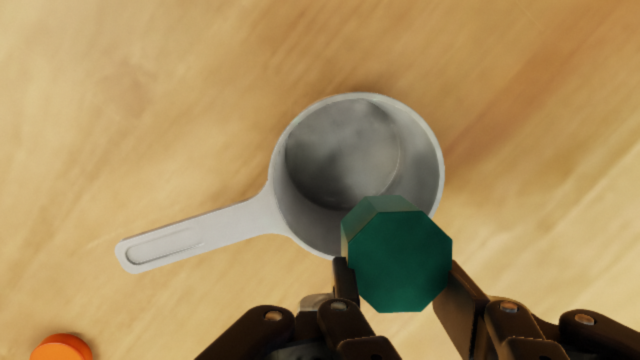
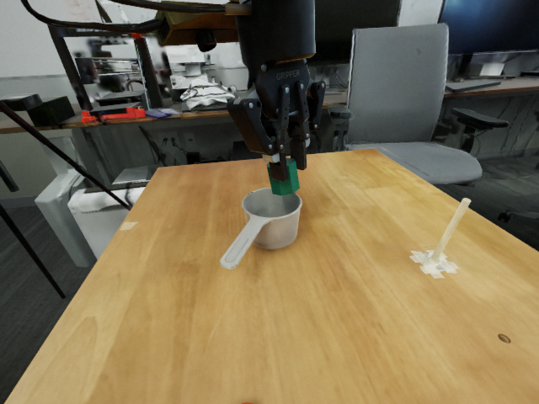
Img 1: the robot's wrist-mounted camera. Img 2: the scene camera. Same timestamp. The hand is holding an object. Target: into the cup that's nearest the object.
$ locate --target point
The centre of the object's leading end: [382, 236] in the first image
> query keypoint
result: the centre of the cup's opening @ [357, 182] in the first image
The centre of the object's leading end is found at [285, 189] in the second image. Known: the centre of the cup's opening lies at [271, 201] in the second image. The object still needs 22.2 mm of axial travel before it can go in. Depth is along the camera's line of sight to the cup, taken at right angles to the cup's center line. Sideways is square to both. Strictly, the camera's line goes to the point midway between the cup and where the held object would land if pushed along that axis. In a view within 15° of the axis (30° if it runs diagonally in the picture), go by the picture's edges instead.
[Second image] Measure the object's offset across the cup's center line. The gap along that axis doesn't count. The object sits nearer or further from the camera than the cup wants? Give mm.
Nearer, 5.3 mm.
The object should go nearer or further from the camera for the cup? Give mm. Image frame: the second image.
Further, 5.3 mm.
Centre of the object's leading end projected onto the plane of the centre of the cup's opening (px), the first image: [373, 218]
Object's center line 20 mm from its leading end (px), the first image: [391, 248]
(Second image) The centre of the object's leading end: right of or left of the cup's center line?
Right
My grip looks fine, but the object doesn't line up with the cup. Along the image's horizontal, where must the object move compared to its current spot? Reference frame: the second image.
To the left of it.
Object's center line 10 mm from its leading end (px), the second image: [284, 182]
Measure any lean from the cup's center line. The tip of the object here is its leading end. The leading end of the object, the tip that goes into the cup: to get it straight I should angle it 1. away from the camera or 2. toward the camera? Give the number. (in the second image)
1
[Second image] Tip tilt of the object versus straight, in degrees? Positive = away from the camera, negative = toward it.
-5°
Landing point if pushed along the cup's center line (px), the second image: [285, 202]
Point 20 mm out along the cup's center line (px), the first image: [363, 196]
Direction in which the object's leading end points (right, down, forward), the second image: [0.19, 0.88, 0.43]
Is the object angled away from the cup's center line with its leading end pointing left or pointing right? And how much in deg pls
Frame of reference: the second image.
9 degrees right
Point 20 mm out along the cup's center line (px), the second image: [271, 189]
